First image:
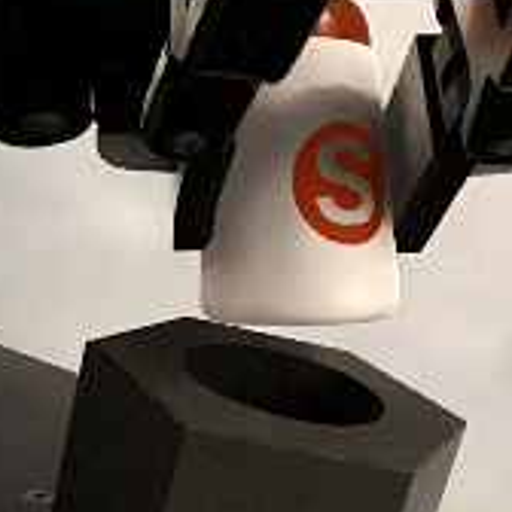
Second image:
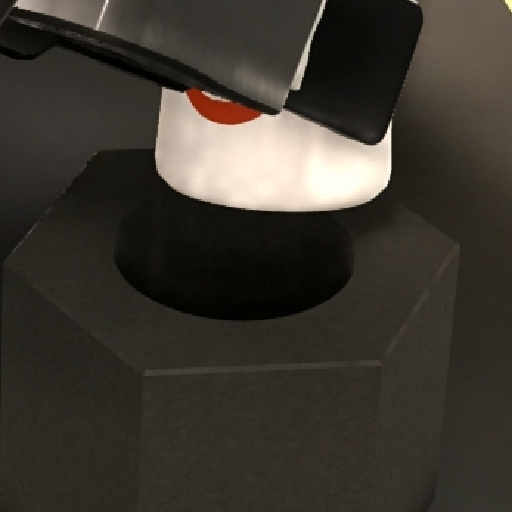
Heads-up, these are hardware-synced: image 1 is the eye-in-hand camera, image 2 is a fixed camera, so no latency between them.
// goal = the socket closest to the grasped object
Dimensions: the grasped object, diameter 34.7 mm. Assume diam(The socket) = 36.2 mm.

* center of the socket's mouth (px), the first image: (283, 381)
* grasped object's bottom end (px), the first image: (299, 320)
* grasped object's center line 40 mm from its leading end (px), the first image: (292, 89)
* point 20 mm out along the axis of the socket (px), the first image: (313, 269)
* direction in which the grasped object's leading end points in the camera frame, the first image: [0.03, 1.00, 0.09]
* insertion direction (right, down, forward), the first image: [-0.20, 0.93, 0.30]
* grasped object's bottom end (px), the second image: (271, 187)
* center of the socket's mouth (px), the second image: (234, 250)
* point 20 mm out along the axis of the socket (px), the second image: (240, 136)
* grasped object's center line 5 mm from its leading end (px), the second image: (273, 154)
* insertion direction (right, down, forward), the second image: [-0.06, 0.82, 0.57]
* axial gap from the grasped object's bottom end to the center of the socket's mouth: 9.7 mm
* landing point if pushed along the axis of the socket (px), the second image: (268, 242)
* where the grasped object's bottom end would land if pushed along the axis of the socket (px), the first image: (285, 372)
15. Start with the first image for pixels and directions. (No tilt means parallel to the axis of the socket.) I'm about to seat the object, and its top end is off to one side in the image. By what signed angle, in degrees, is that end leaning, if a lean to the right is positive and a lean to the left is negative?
-16°
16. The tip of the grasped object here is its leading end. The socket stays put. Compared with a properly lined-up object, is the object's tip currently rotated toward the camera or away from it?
The tip is rotated 9° toward the camera.
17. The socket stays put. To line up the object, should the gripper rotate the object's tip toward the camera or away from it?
Rotate the tip 9° away from the camera.
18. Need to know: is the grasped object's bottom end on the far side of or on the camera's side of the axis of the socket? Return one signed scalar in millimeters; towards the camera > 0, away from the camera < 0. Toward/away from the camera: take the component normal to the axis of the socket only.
-5.7
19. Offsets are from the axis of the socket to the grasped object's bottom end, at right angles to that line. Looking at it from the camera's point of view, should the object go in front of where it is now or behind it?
front
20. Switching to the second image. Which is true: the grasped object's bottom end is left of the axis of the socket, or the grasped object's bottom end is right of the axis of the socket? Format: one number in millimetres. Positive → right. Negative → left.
5.0
